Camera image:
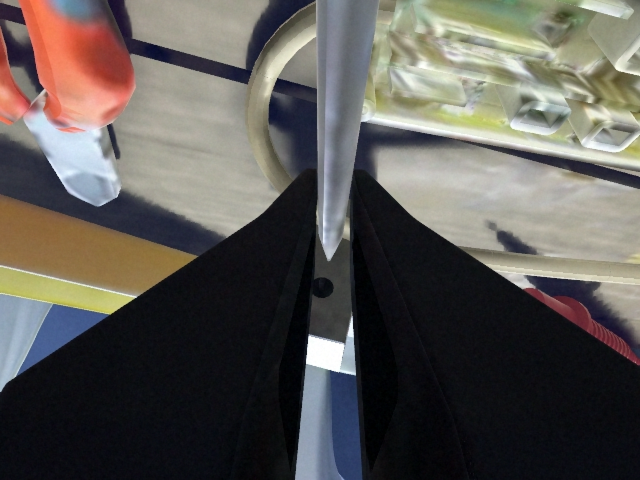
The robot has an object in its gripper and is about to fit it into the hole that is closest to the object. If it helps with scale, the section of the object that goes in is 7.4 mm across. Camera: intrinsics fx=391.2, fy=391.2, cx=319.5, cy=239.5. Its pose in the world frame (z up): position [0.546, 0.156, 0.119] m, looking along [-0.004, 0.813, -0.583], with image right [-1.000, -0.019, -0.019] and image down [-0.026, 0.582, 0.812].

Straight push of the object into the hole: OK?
No. Swing the object's tail end 10° to the far side, pivoting on its leading end. Shift the object 1.9 mm left and 2.8 mm to the near side. Then slide it straight in.

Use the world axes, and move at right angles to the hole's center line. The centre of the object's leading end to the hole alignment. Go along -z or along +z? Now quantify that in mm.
2.7 mm +z

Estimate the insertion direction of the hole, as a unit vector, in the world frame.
[0.00, 1.00, 0.00]

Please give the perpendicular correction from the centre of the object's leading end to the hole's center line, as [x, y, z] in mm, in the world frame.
[2.0, 0.0, 2.7]

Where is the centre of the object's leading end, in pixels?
[328, 259]

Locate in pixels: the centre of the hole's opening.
[321, 287]

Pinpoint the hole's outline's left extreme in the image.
[310, 286]

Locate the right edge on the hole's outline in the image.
[333, 288]

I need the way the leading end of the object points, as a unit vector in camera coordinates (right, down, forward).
[-0.01, 0.44, 0.90]

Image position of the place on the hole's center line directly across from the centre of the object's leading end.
[322, 266]

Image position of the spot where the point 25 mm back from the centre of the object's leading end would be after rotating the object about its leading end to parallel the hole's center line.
[332, 213]

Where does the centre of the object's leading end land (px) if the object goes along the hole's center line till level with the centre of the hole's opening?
[327, 281]
